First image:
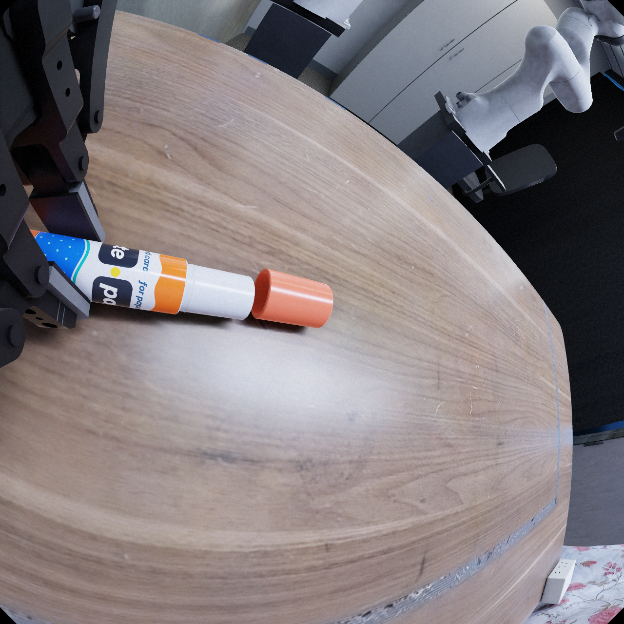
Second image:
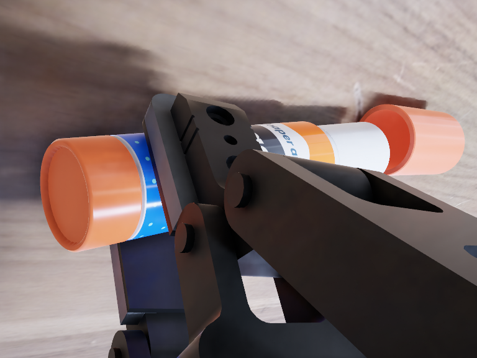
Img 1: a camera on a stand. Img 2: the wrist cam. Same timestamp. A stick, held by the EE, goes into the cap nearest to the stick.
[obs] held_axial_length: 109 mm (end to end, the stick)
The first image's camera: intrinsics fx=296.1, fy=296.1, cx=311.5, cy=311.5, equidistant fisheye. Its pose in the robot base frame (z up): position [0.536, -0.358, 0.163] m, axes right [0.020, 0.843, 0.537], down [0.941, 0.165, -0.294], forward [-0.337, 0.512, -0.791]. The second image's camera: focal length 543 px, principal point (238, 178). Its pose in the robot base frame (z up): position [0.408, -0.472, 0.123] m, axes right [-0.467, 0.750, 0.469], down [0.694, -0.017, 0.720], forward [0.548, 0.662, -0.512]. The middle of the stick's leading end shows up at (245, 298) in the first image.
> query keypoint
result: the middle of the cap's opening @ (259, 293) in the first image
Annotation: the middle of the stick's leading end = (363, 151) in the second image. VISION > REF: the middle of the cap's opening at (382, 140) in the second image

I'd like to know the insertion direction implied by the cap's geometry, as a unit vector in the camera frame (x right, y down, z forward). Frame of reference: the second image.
[0.75, -0.02, 0.66]
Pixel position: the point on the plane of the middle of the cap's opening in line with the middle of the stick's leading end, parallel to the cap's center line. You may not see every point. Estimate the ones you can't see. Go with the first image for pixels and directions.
(260, 301)
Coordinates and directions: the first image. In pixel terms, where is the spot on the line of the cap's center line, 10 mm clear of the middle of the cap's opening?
(240, 289)
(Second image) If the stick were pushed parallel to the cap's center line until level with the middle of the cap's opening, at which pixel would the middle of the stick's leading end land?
(377, 152)
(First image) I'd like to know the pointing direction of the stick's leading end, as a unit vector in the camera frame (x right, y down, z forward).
[0.79, 0.14, 0.60]
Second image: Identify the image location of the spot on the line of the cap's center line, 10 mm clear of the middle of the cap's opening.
(365, 139)
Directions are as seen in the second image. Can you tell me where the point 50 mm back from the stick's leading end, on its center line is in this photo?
(261, 167)
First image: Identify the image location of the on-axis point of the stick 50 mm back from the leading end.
(138, 279)
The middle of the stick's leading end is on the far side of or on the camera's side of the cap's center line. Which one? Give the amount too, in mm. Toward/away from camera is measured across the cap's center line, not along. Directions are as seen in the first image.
Camera's side, 3 mm
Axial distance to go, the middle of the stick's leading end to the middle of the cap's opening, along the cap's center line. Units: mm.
8 mm
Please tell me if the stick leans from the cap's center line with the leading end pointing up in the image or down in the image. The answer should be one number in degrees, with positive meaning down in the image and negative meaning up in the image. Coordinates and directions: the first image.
-1
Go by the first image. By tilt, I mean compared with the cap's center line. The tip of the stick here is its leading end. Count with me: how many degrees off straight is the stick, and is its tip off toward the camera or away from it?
6 degrees, away from the camera.
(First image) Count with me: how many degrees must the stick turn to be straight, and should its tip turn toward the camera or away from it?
6 degrees, toward the camera.
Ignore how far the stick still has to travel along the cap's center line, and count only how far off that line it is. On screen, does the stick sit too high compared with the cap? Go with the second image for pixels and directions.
No
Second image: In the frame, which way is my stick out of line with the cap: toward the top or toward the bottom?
bottom
